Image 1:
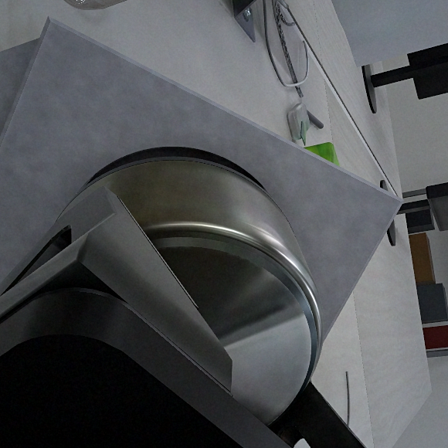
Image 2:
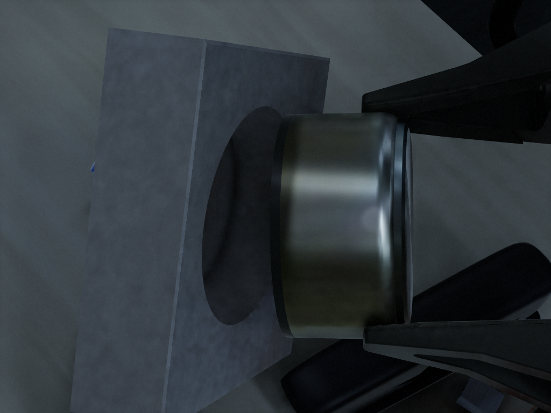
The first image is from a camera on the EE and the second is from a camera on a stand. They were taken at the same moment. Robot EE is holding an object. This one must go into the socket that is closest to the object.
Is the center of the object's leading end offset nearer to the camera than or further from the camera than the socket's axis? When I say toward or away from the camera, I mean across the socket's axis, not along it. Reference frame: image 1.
nearer
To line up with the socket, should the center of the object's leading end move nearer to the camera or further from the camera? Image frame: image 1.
further
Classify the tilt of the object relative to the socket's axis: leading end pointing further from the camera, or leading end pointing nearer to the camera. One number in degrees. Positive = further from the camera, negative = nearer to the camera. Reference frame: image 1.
-15
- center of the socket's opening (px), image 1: (174, 266)
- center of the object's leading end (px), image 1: (174, 275)
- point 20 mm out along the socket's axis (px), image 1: (173, 287)
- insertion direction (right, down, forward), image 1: [-0.08, -0.28, 0.96]
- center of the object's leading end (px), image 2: (289, 225)
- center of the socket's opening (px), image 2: (252, 216)
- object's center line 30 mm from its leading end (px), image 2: (383, 225)
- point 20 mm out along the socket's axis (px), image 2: (309, 227)
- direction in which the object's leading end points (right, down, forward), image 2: [-0.99, 0.00, 0.17]
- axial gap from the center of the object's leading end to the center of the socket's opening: 13 mm
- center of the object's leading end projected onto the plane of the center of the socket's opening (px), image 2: (250, 218)
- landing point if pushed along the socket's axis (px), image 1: (174, 262)
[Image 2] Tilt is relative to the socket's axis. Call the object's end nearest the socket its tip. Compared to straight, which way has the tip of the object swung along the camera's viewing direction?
Toward the camera
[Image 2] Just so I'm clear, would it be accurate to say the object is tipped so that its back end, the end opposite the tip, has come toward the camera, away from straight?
No
